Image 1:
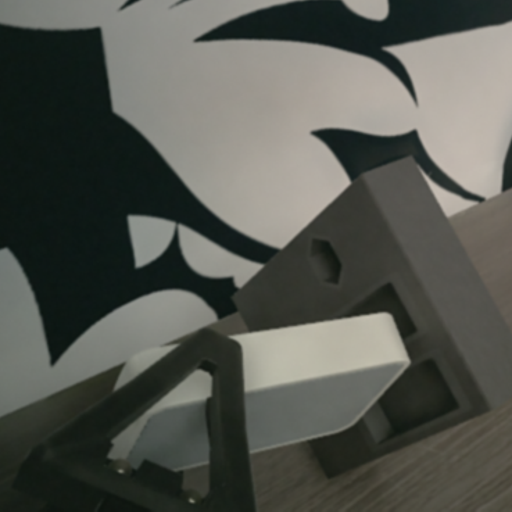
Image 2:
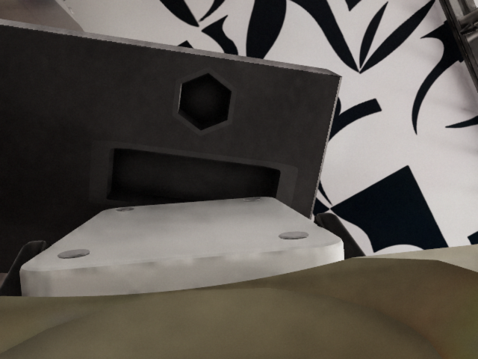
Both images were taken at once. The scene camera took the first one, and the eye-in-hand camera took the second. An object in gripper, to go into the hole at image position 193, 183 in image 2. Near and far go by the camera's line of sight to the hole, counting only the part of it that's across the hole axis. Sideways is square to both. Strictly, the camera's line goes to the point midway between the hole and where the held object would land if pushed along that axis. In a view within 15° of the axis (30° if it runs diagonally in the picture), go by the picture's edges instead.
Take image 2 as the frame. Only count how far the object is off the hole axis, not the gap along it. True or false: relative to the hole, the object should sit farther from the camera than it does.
False

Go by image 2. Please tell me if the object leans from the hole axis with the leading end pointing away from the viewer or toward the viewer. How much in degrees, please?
Away, 16°

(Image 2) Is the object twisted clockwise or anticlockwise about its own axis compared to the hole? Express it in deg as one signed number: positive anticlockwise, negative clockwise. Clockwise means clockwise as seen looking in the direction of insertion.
11

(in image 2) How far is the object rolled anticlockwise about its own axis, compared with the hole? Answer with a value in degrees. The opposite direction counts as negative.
11

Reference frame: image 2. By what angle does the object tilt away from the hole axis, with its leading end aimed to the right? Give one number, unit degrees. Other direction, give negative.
0
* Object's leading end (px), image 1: (372, 372)
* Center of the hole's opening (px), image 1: (363, 331)
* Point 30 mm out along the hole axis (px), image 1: (306, 361)
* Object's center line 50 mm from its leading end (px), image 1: (259, 395)
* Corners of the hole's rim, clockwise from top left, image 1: (316, 332), (389, 280), (417, 330), (340, 377)
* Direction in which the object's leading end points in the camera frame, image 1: [0.78, -0.06, 0.62]
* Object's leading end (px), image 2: (191, 227)
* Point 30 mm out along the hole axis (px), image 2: (191, 212)
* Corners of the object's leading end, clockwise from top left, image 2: (113, 207), (264, 196), (267, 246), (117, 259)
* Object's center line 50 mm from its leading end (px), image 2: (190, 253)
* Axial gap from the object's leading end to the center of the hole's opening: 6.4 mm
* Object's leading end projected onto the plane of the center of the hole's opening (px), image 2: (192, 221)
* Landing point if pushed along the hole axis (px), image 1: (384, 366)
